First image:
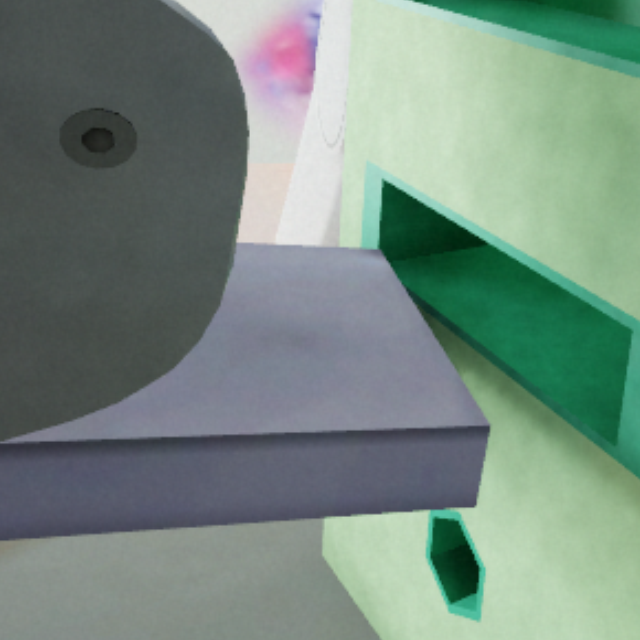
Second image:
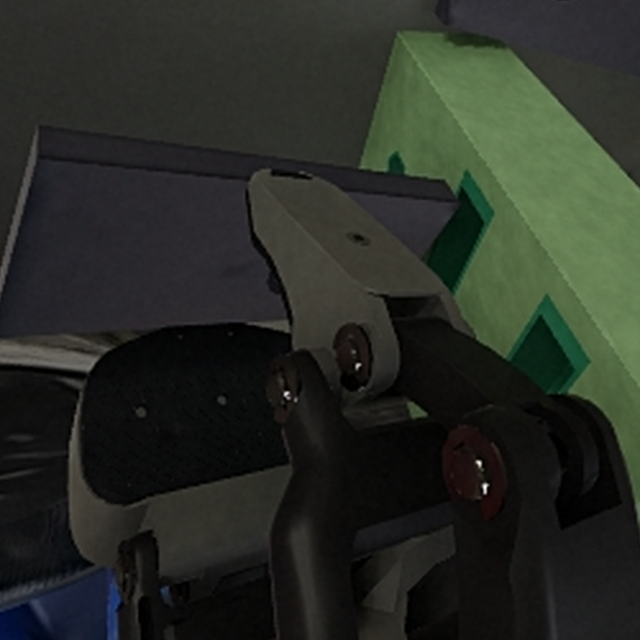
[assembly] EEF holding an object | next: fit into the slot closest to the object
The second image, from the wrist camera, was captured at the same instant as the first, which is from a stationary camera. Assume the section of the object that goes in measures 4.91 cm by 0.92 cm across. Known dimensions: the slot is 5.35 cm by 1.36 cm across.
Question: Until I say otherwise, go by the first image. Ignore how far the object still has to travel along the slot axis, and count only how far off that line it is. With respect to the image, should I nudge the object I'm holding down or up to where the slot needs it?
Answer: up

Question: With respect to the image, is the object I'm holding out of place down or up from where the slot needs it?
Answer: down

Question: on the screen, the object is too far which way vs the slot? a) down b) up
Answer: a

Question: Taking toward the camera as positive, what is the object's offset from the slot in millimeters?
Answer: -4.3 mm

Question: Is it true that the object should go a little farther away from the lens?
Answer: No

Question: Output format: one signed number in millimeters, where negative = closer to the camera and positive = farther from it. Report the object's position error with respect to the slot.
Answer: 4.3

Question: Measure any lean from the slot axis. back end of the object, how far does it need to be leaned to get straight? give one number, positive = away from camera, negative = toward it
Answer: -11°

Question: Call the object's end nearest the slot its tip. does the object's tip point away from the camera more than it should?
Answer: no

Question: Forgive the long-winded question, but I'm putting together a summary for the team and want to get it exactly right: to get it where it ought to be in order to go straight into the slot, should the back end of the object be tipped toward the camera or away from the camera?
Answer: Toward

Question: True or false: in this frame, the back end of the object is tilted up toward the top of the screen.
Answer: True
